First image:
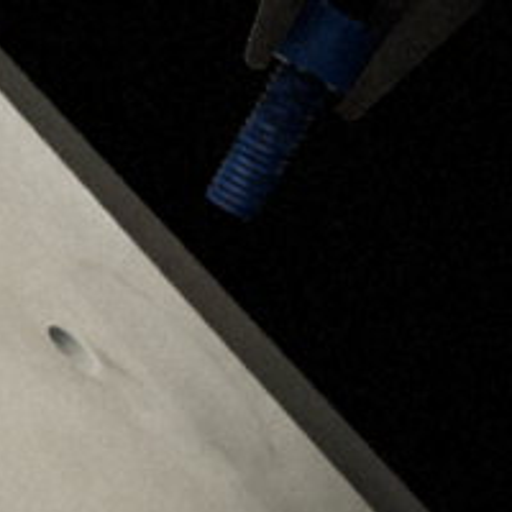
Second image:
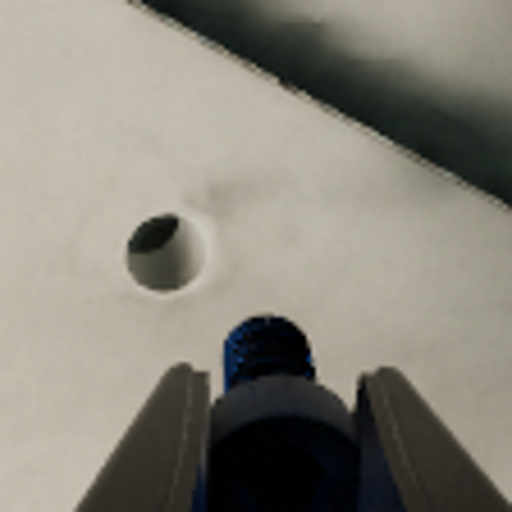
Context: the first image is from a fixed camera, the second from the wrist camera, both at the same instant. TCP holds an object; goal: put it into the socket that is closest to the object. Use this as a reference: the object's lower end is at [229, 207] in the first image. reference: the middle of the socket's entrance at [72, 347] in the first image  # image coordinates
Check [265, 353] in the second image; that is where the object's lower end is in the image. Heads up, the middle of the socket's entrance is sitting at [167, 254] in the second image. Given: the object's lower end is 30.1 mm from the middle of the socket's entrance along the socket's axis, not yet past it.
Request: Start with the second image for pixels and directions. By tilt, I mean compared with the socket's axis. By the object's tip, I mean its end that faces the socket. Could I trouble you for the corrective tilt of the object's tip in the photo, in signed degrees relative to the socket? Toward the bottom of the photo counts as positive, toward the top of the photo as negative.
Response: -3°
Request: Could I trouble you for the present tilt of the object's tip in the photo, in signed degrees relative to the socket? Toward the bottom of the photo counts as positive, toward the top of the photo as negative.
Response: +3°
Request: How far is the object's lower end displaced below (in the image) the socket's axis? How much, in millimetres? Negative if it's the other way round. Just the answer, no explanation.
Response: -0.2
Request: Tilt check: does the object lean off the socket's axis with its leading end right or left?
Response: right
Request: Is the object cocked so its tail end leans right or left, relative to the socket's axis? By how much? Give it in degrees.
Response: left, 13 degrees
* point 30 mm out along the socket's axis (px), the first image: [215, 195]
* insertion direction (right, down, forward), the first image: [-0.67, 0.67, 0.32]
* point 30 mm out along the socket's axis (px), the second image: [237, 359]
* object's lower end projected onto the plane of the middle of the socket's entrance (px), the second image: [190, 249]
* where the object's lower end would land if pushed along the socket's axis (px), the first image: [86, 358]
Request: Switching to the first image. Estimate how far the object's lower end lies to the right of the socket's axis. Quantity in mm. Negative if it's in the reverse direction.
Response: 2.5
